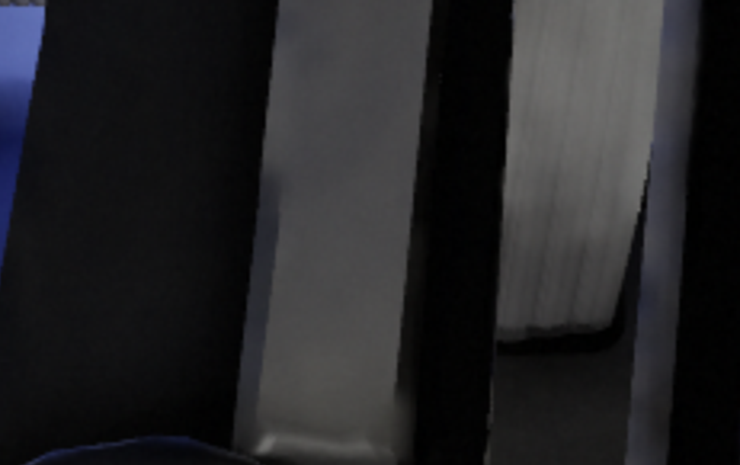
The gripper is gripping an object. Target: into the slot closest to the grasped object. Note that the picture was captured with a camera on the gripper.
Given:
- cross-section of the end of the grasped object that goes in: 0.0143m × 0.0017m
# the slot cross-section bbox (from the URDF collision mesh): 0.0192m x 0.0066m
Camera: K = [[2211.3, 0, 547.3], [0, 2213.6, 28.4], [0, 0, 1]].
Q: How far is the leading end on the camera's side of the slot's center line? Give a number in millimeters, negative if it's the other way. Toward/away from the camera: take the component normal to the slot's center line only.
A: +2

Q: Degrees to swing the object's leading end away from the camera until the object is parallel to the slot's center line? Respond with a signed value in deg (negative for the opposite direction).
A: +1.1

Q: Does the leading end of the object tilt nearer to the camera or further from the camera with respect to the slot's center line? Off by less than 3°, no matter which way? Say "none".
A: none

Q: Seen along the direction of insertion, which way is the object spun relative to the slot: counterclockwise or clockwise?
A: It's spun counterclockwise.

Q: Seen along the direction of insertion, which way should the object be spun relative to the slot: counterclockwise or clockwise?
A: It should be spun clockwise.

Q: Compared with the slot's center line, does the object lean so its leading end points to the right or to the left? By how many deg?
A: Left, 1.2°

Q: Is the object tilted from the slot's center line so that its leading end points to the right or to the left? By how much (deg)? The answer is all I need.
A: Left, 1.2°

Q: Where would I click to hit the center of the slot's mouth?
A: (494, 311)

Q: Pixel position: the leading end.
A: (513, 334)

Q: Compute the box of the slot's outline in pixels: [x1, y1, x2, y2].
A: [363, 266, 625, 355]

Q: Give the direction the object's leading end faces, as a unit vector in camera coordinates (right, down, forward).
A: [-0.06, 0.44, 0.90]

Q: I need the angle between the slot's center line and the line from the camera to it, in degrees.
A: 17.8°

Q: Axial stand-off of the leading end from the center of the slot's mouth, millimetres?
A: 1 mm

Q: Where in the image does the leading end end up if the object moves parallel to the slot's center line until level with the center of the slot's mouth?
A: (512, 339)

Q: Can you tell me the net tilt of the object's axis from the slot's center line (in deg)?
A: 1.7°
